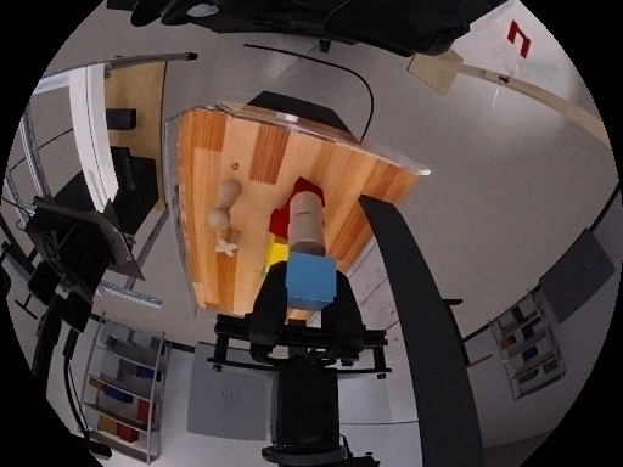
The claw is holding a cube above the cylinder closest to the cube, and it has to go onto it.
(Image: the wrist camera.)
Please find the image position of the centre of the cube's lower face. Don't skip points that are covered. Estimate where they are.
[307, 264]
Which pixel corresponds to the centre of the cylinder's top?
[307, 253]
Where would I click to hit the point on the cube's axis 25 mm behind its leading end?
[305, 299]
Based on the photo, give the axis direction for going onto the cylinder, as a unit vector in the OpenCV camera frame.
[-0.06, -0.70, 0.72]
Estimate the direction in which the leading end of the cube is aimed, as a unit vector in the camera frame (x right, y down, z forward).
[0.05, -0.83, 0.55]
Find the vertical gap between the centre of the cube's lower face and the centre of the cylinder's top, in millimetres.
13.8 mm
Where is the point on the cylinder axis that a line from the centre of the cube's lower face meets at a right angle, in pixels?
[308, 268]
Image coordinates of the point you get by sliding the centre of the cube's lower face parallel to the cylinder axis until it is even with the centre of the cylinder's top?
[306, 249]
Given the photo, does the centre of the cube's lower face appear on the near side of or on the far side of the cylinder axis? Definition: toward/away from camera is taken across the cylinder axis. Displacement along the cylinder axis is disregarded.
Near side
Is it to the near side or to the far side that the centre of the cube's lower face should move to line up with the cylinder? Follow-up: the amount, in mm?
Far side, 5.4 mm
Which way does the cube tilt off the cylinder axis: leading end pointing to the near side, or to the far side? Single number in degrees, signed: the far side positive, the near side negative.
-12.1
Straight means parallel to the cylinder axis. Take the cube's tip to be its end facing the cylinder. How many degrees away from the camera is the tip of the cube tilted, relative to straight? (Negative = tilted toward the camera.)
-12.1°
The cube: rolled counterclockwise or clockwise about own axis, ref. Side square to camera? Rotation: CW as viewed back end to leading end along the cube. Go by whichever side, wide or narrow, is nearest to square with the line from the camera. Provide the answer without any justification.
Clockwise
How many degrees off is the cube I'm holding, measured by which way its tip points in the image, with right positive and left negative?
6.6°
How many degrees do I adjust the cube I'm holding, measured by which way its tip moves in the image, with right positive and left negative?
-6.6°
